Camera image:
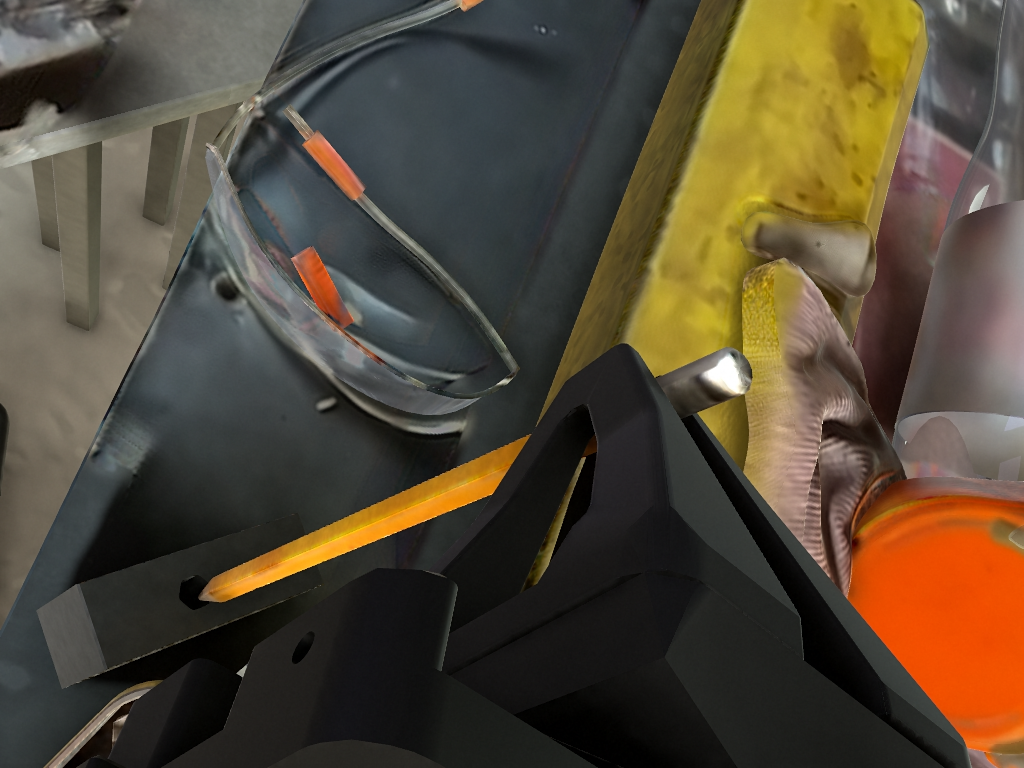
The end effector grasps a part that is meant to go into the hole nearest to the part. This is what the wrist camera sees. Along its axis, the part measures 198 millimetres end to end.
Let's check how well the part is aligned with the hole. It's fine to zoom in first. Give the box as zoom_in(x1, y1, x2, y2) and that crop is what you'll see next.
zoom_in(130, 560, 230, 660)
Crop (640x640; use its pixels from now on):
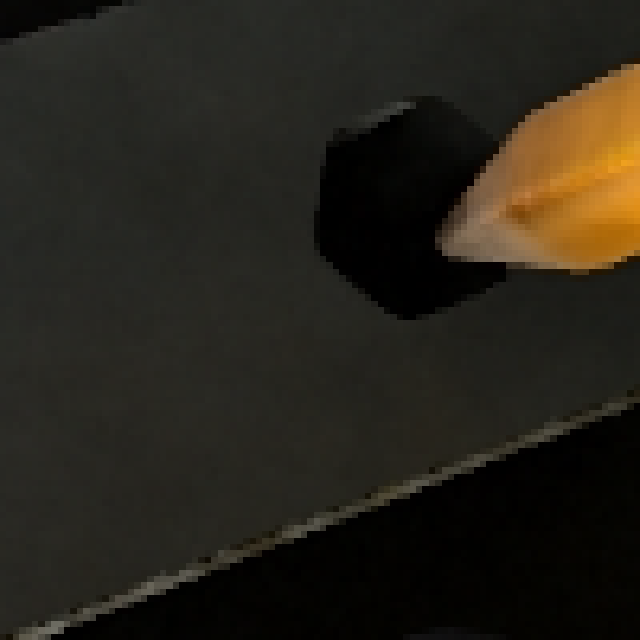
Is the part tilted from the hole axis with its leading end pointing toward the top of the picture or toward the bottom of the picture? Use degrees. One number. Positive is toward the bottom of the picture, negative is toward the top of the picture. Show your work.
Leading end at (442, 243)
10 mm back along its center line: (532, 205)
If it were straight, that would be at (532, 199)
The difference has a component of 5.3 px toward the bottom of the picture
At about 22.8 px/mm, that's 5.3 / 22.8 = 0.2 mm
Its tail end leans asin(0.2 / 10) = 1° that way, so its leading end points toward the top of the picture
=> -1
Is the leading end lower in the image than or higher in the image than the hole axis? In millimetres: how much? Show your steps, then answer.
Leading end at (442, 243), hole at (419, 206)
Gap along the axis ≈ 1.8 mm
Pushed straight in, it lands at (426, 251)
Its miss has a component of 42.9 px toward the bottom of the picture
Scale that way ≈ 22.12 px/mm
Offset = 42.9 / 22.12 = 1.9 mm
=> 1.9 mm lower
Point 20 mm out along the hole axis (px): (602, 114)
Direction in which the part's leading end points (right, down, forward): [-0.62, 0.32, 0.71]
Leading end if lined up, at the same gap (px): (434, 199)
